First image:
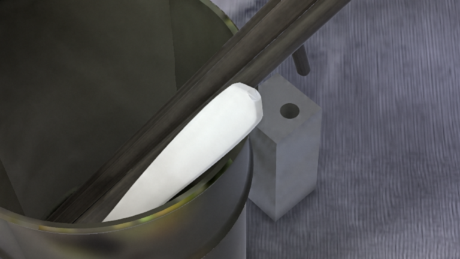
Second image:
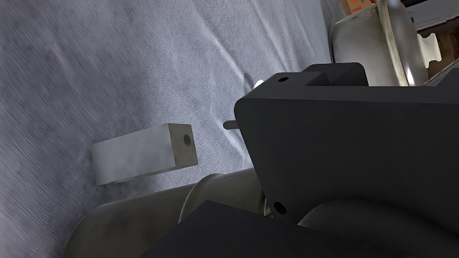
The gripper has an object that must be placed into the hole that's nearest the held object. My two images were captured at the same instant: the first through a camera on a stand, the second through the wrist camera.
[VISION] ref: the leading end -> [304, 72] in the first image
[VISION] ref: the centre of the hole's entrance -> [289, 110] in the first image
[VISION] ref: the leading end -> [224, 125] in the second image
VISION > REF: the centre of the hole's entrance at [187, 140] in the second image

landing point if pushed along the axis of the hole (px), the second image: [189, 134]
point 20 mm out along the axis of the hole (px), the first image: [291, 72]
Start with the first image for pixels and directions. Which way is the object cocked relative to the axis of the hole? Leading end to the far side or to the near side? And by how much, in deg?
1° to the far side
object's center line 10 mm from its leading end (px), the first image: [298, 52]
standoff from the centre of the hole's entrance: 20.5 mm
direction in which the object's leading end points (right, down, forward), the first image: [0.23, 0.56, 0.79]
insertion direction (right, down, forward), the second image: [-0.87, 0.23, 0.44]
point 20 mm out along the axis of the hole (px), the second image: [222, 131]
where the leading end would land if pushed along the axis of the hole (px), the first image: [302, 111]
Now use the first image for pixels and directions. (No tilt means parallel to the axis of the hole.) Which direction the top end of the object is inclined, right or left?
It is inclined to the left.
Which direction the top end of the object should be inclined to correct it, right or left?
It should be inclined to the right.
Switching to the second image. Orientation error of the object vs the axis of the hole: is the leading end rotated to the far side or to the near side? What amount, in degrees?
Unclear from this view: probably between 5° to the far side and 33° to the far side. A closer look or another angle would help.
